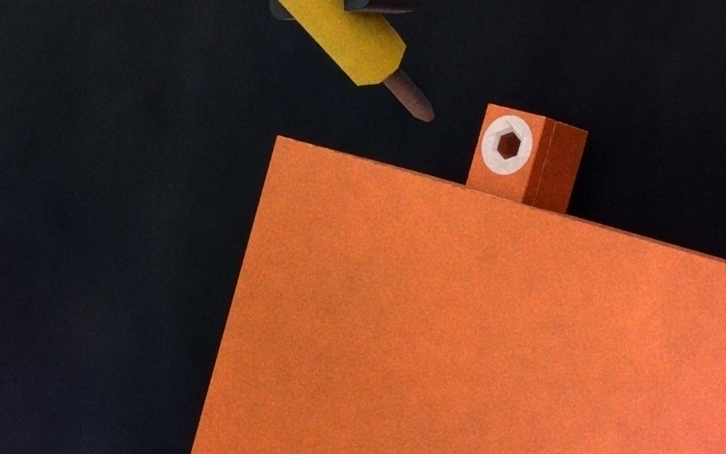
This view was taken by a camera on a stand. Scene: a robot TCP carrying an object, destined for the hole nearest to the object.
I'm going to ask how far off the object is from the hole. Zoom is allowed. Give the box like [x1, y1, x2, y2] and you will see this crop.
[340, 0, 580, 240]
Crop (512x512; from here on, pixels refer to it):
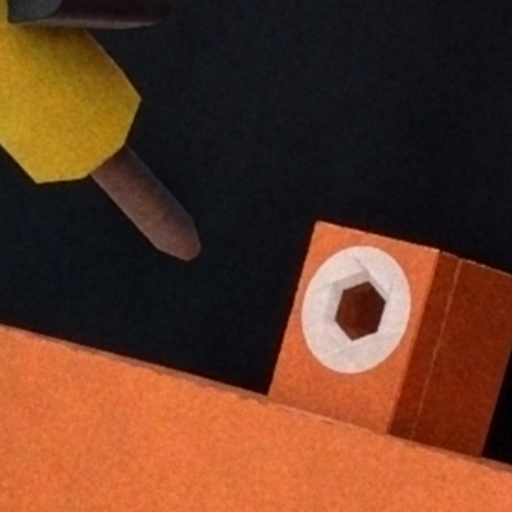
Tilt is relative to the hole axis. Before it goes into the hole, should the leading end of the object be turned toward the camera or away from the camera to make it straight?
away
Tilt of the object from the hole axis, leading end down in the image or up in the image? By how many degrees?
Down, 23°
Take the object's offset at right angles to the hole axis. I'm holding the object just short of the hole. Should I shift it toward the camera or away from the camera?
I should shift it toward the camera.
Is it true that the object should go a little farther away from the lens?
No
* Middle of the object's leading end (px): (192, 252)
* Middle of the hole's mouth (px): (355, 309)
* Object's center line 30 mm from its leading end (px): (43, 86)
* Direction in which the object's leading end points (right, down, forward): [0.54, 0.53, 0.65]
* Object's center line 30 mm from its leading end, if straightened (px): (21, 199)
